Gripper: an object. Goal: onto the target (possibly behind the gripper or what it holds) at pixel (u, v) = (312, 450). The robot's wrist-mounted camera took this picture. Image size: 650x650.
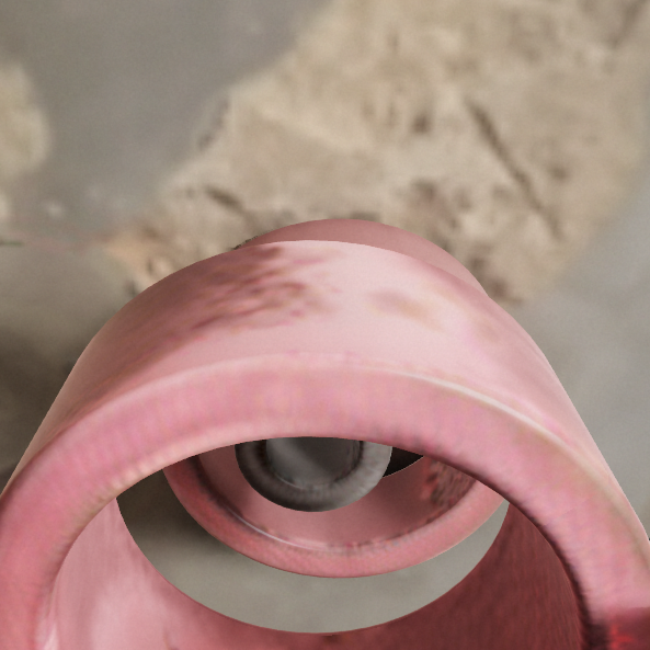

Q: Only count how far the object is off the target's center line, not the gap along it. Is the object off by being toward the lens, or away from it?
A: Toward the lens, 16.3 mm.
